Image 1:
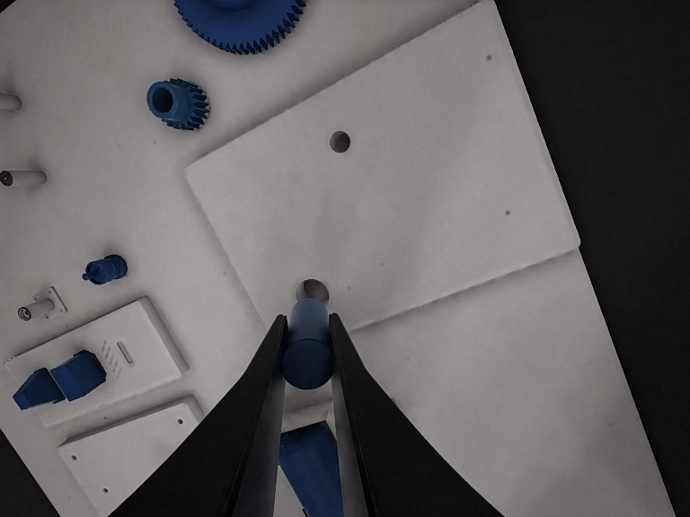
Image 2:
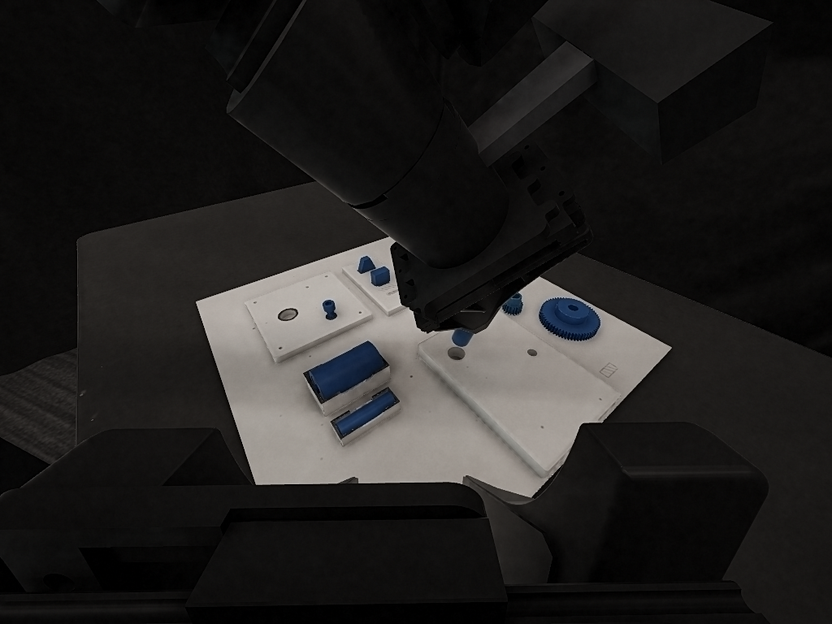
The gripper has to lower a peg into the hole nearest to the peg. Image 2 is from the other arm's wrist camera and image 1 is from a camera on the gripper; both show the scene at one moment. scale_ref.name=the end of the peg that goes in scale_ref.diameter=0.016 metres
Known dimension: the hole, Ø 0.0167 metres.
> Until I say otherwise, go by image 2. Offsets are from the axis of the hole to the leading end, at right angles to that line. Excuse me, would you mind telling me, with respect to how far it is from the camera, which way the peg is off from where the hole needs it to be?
Too near the camera
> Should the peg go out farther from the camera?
Yes
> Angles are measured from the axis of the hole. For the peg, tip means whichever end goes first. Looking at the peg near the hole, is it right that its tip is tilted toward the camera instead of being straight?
No
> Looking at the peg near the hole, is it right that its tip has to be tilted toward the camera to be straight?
Yes
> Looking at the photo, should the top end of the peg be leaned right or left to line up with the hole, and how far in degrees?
Left, 12°
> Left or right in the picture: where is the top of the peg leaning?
Right
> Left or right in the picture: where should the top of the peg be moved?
Left
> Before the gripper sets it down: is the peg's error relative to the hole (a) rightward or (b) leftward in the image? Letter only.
a
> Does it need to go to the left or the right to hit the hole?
left
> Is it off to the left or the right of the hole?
right
